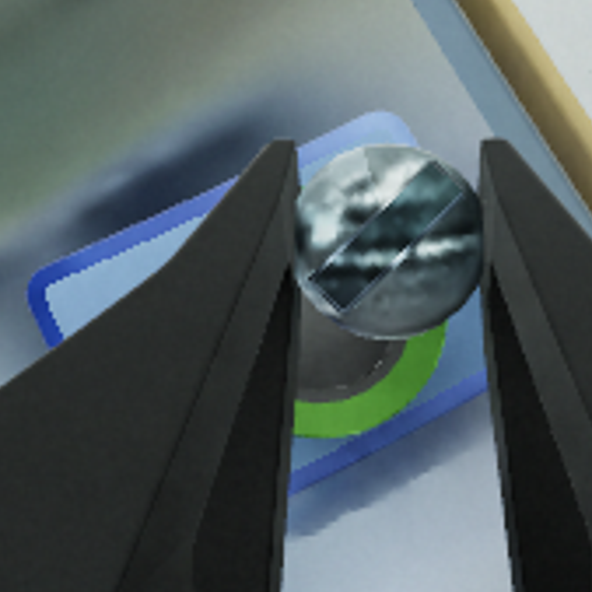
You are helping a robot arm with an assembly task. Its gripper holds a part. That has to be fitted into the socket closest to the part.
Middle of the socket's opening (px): (317, 311)
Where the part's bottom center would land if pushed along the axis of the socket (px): (374, 268)
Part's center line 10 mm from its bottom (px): (388, 238)
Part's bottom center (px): (388, 248)
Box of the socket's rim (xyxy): [234, 231, 399, 391]
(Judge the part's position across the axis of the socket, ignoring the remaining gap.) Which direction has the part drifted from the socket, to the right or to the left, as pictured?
It has drifted to the right.
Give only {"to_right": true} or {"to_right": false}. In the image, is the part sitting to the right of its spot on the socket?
{"to_right": true}
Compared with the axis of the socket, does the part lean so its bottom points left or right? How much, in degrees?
Right, 5°
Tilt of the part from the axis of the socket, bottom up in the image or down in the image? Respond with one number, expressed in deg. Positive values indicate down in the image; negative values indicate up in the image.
-1
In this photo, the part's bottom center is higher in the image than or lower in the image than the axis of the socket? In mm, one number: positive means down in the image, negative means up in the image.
-6.7
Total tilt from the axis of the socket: 5°
